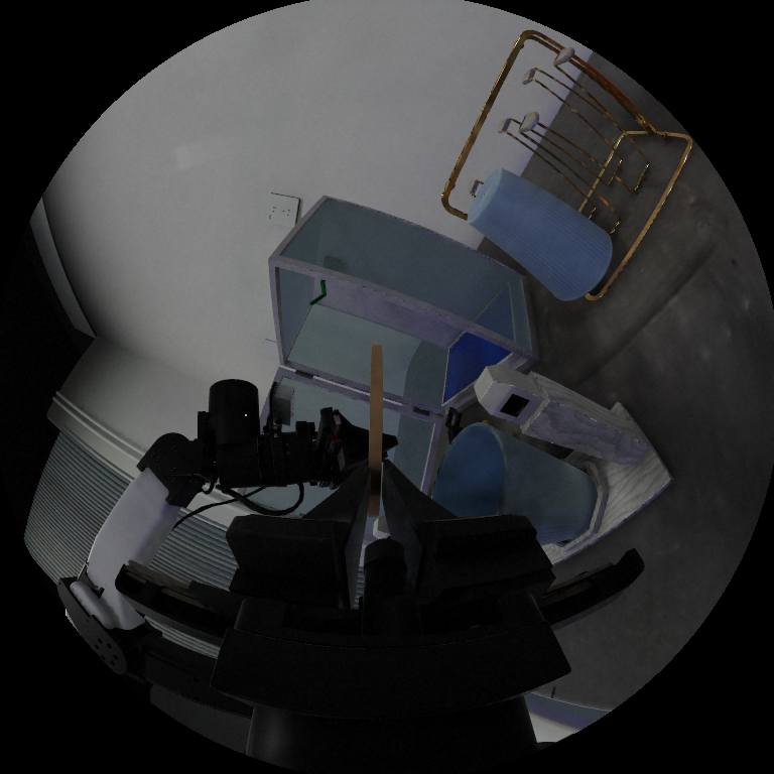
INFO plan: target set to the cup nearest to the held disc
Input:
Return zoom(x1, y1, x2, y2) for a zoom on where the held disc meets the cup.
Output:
zoom(250, 280, 590, 620)
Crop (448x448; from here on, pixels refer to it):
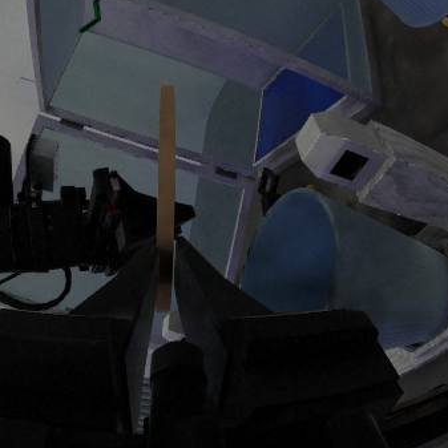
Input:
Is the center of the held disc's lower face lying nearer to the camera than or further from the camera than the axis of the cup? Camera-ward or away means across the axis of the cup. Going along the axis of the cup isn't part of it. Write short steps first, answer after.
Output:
Leading end at (169, 197), cup at (278, 275)
Gap along the axis ≈ 51.6 mm
Pushed straight on, it lands at (261, 223)
Its miss has a component of 29.6 px further from the camera
Scale that way ≈ 0.93 px/mm
Offset = 29.6 / 0.93 = 31.8 mm
So: further
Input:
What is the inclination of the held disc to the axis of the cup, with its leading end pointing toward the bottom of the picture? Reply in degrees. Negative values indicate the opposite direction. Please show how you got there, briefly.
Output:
Leading end at (169, 197)
10 mm back along its center line: (149, 197)
If it were straight, that would be at (150, 192)
The difference has a component of 5.1 px toward the bottom of the picture
At about 2.02 px/mm, that's 5.1 / 2.02 = 2.5 mm
Its back end leans asin(2.5 / 10) = 14° that way, so its leading end points toward the top of the picture
So: -14
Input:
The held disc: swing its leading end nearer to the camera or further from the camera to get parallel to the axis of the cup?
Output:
further
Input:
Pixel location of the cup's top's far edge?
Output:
(243, 261)
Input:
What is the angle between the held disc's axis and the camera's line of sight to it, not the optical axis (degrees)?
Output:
88 degrees
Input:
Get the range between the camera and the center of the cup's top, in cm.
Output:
16.6 cm
